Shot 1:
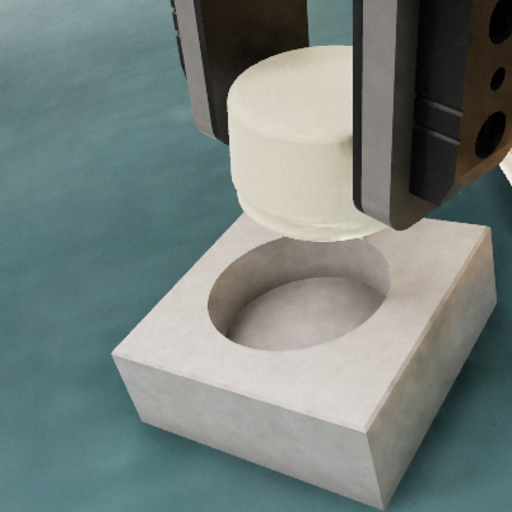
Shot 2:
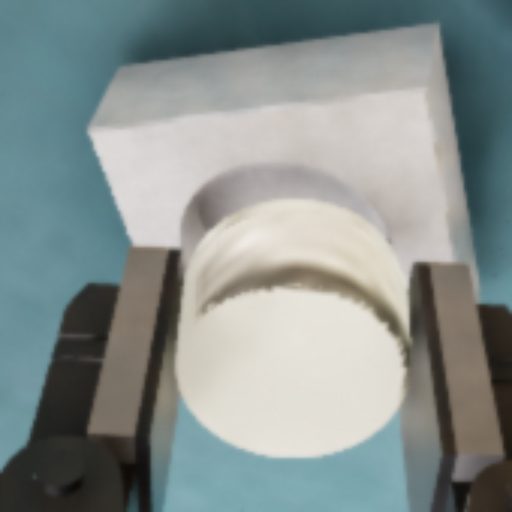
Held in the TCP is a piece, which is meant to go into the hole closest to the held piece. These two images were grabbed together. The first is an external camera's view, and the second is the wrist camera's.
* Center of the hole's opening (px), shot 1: (297,286)
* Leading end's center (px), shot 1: (326,187)
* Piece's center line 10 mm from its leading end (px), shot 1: (325,135)
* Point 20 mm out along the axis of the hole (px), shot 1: (272,193)
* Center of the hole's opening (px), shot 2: (284,252)
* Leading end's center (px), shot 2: (294,288)
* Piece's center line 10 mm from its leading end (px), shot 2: (293,334)
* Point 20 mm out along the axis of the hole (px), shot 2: (260,339)
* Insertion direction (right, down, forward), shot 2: [0.18, -0.69, 0.71]
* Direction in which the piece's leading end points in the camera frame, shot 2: [0.02, -0.65, 0.76]
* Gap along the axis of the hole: 17.5 mm
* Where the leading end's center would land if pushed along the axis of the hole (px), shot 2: (313,213)
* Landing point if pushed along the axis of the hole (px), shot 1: (344,269)
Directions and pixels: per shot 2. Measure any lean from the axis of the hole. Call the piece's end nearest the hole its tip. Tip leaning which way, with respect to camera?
Away from the camera.
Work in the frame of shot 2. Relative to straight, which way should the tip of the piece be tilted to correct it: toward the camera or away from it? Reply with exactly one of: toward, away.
toward
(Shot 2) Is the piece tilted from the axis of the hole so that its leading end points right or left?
Left
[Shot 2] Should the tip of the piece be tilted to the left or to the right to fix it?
The tip should be tilted to the right.
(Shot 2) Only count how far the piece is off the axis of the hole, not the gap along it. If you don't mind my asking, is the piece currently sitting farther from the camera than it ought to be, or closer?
closer
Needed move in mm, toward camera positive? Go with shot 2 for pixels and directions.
-8.7 mm
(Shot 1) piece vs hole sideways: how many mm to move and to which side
8.9 mm, left
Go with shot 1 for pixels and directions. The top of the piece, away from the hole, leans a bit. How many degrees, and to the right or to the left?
9° to the right
